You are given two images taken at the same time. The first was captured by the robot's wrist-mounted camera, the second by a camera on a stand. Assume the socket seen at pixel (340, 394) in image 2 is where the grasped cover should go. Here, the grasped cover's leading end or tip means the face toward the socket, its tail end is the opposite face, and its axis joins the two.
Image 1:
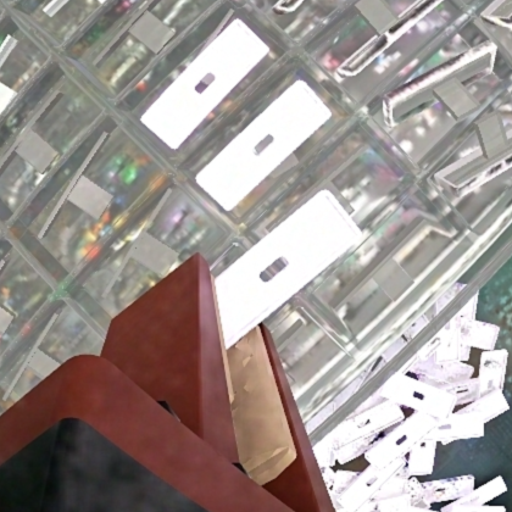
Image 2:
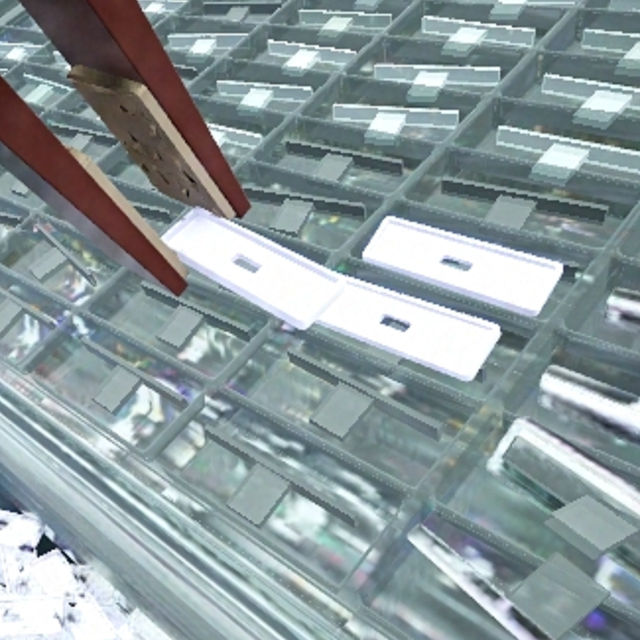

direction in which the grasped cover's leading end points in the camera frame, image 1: [-0.08, -0.16, 0.98]
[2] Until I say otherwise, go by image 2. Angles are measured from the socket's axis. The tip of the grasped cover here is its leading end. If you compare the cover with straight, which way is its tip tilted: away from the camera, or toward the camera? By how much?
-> Away from the camera, 5 degrees
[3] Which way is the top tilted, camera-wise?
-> Toward the camera.
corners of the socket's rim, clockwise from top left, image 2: (281, 320), (479, 406), (415, 488), (222, 383)
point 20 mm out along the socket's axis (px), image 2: (338, 327)
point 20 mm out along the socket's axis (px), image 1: (345, 203)
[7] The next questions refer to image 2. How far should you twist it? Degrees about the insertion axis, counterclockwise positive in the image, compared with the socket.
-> +5
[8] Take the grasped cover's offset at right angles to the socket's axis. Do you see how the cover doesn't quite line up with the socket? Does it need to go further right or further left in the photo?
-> It needs to go further right.
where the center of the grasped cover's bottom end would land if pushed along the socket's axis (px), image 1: (271, 257)
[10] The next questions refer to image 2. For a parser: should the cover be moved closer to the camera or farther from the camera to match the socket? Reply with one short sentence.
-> It should be moved closer to the camera.
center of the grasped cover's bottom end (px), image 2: (246, 268)
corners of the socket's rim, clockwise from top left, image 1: (242, 232), (360, 117), (418, 179), (302, 293)
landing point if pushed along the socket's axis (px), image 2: (258, 349)
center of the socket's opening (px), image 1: (332, 204)
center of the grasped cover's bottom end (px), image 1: (273, 268)
